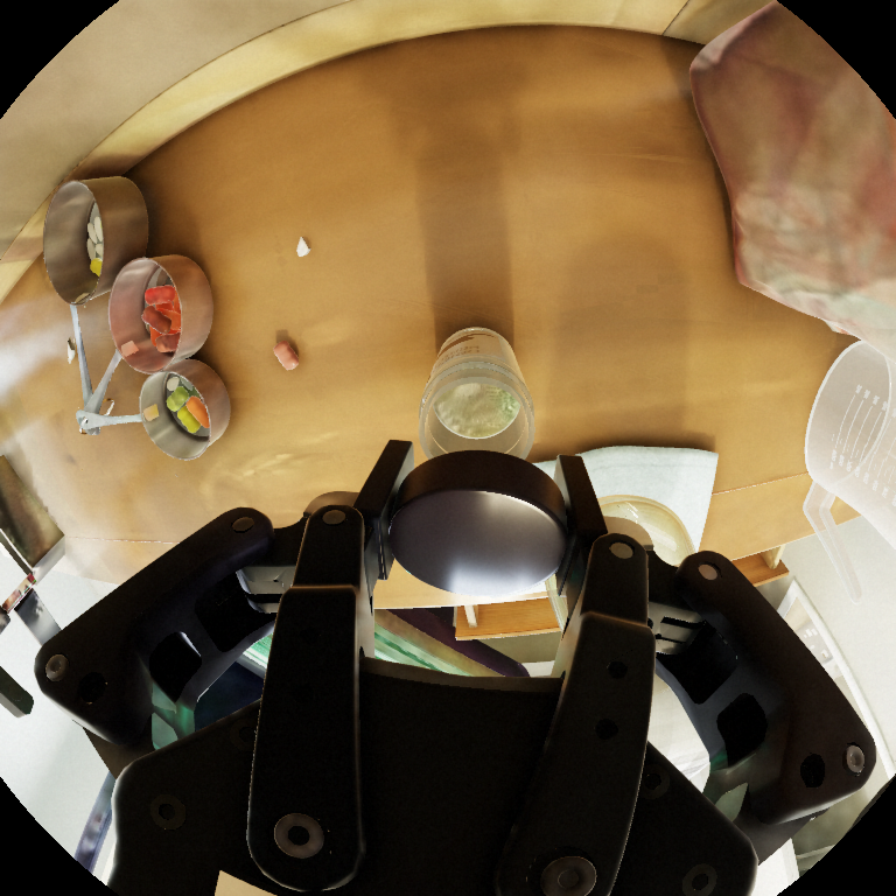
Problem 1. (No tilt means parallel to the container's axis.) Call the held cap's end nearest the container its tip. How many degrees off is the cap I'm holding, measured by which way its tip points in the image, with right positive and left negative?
3.8°

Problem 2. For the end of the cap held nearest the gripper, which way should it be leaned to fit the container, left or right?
right

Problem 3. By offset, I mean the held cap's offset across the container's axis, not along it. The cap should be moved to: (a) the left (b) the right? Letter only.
a

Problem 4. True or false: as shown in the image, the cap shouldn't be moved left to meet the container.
False

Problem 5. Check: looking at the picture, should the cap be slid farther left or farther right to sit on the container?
Farther left

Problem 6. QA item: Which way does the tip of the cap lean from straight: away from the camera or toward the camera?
The tip leans 11.3° toward the camera.

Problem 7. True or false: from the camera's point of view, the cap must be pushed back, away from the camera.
False

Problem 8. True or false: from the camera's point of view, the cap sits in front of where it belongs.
False
